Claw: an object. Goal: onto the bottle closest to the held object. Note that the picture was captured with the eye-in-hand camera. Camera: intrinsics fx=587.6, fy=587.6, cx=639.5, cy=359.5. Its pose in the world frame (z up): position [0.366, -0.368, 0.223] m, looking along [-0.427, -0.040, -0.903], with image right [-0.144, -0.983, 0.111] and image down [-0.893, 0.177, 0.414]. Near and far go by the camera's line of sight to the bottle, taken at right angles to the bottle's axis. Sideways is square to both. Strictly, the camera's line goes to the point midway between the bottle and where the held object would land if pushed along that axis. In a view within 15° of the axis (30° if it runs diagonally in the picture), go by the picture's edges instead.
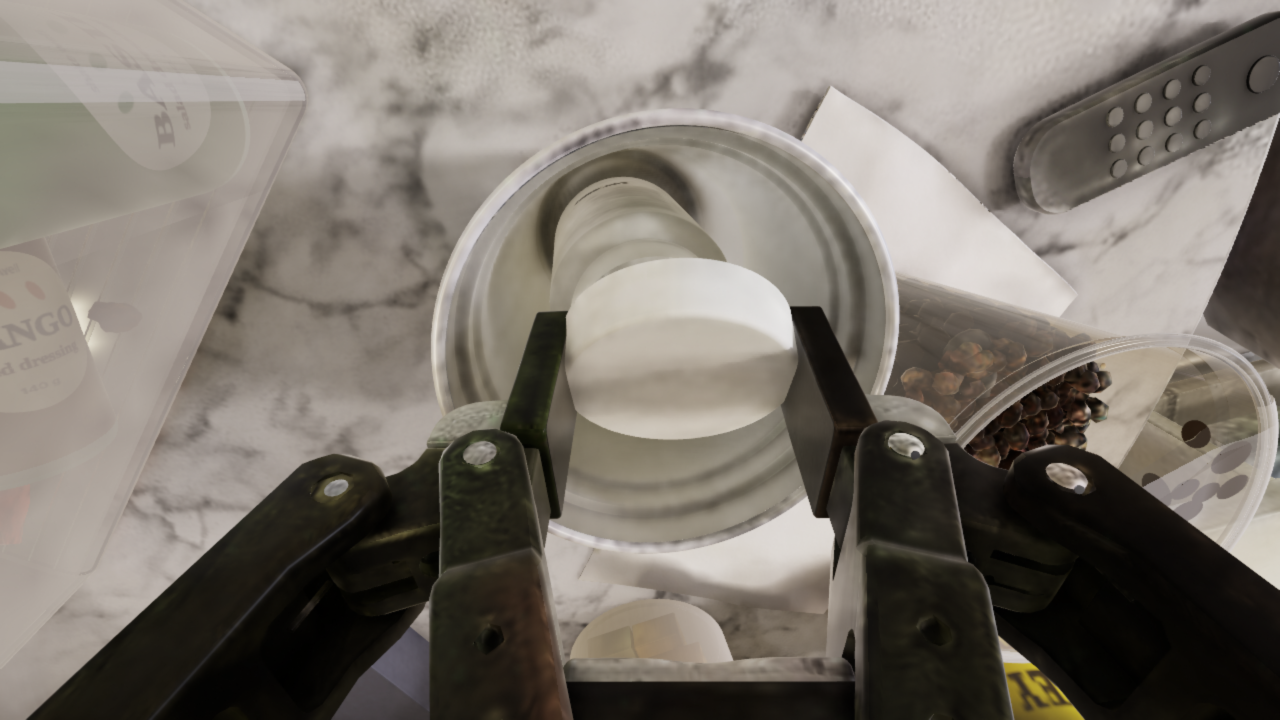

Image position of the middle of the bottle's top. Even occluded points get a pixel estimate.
(654, 337)
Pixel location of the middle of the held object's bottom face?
(676, 335)
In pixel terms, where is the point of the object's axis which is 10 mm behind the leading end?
(679, 375)
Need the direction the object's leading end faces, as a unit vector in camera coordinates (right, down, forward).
[-0.02, -0.83, 0.56]
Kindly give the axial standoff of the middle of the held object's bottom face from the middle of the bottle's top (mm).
19.6 mm
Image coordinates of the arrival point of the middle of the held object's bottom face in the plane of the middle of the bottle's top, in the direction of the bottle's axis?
(662, 304)
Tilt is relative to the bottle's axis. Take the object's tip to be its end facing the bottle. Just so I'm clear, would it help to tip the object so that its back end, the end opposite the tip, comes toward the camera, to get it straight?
Yes
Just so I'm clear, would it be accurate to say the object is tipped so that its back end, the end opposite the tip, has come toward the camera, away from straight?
No
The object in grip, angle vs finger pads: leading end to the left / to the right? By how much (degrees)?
Left, 1 degree
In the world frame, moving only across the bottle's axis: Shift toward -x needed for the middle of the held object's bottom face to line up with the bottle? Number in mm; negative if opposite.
+8.2
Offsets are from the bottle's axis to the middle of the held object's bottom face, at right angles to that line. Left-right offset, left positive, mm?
-4.9 mm
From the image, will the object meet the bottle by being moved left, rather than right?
Yes
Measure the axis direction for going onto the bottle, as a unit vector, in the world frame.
[0.00, 0.00, -1.00]
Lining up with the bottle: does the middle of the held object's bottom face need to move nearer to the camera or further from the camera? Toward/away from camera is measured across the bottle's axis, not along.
Further
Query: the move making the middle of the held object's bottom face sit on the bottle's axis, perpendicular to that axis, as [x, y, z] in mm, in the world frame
[-8.2, 3.2, 0.0]
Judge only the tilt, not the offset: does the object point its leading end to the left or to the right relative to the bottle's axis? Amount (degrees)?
Right, 15 degrees
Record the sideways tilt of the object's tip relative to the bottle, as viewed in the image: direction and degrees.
Right, 15°
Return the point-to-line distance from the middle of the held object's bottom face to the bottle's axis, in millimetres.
8.8 mm
